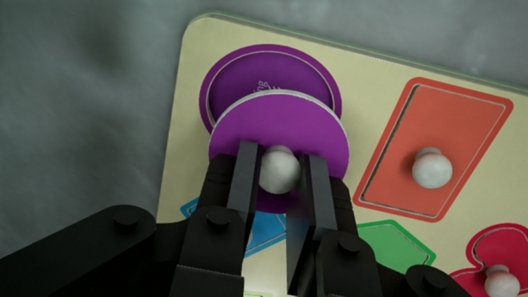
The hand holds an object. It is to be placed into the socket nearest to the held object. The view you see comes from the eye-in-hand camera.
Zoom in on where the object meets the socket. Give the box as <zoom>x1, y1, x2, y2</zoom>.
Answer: <zoom>120, 0, 390, 270</zoom>
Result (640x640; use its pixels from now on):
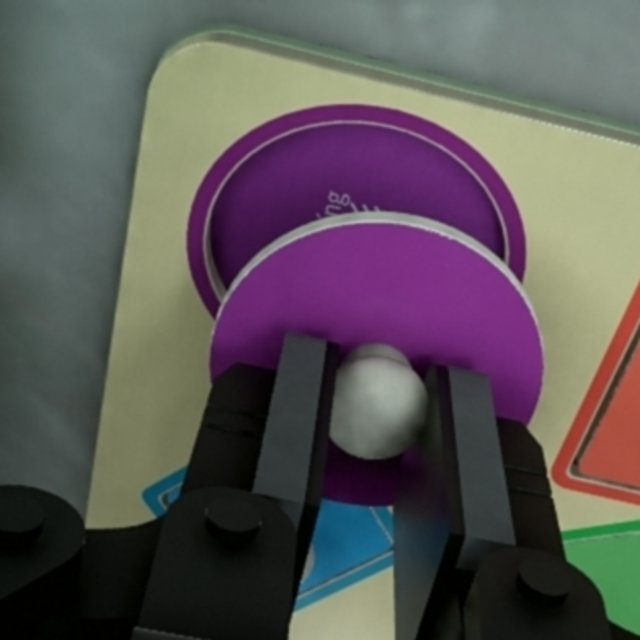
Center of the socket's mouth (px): (354, 258)
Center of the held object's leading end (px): (375, 361)
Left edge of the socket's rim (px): (205, 242)
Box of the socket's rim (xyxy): [206, 123, 506, 375]
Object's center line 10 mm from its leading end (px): (374, 403)
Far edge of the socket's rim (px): (342, 374)
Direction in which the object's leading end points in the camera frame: [0.04, -0.51, 0.86]
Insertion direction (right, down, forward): [0.08, -0.61, 0.79]
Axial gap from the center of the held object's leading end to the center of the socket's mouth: 24 mm
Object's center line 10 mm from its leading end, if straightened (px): (371, 411)
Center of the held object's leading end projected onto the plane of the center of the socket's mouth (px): (385, 258)
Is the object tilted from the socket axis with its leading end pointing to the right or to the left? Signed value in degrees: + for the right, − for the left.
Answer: -2
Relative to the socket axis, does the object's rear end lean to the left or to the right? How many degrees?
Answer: 2° right
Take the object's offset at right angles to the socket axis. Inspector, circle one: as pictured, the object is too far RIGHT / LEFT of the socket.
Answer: Right
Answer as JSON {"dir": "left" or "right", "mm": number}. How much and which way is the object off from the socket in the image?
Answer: {"dir": "right", "mm": 4}
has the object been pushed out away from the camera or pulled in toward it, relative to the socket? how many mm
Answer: pulled in toward the camera, 1 mm
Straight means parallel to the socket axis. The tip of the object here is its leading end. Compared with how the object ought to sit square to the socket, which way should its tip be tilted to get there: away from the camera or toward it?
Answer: Toward it
